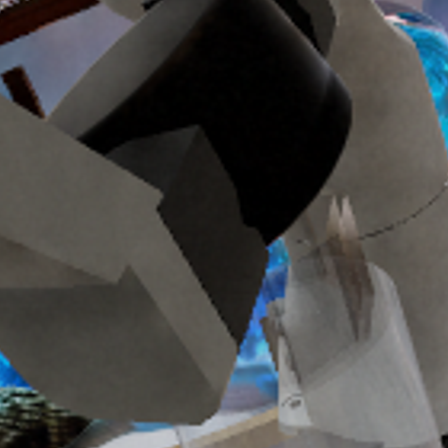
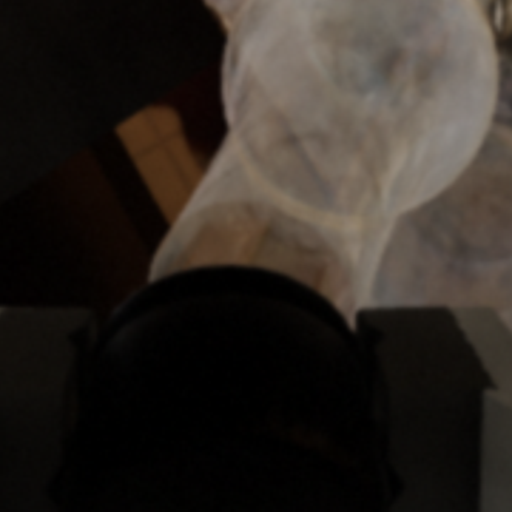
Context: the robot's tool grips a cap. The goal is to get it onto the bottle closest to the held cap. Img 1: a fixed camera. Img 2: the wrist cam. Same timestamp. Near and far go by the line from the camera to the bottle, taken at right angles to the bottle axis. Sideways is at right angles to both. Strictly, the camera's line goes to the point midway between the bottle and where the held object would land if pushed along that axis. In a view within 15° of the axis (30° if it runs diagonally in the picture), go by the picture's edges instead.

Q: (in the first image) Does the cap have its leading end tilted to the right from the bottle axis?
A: yes
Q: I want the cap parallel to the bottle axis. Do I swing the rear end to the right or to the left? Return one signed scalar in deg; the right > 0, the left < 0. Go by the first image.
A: 20
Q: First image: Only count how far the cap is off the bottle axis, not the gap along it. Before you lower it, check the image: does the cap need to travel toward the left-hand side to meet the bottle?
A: Yes
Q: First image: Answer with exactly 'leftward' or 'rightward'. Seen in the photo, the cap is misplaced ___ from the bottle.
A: rightward
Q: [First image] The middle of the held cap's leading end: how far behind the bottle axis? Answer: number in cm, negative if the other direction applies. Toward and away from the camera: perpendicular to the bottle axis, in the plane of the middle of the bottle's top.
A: -0.31
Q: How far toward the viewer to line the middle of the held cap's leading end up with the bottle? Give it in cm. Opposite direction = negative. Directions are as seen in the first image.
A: -0.31
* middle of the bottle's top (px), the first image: x=243, y=235
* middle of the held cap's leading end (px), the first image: x=237, y=183
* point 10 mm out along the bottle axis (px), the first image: x=213, y=155
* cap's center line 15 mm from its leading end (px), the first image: x=141, y=82
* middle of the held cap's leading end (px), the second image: x=226, y=373
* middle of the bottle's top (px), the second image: x=225, y=357
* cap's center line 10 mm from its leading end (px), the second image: x=226, y=459
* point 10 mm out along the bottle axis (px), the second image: x=201, y=410
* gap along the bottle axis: 0.71 cm
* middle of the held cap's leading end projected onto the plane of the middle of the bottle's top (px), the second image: x=241, y=338
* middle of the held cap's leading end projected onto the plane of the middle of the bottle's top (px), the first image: x=258, y=241
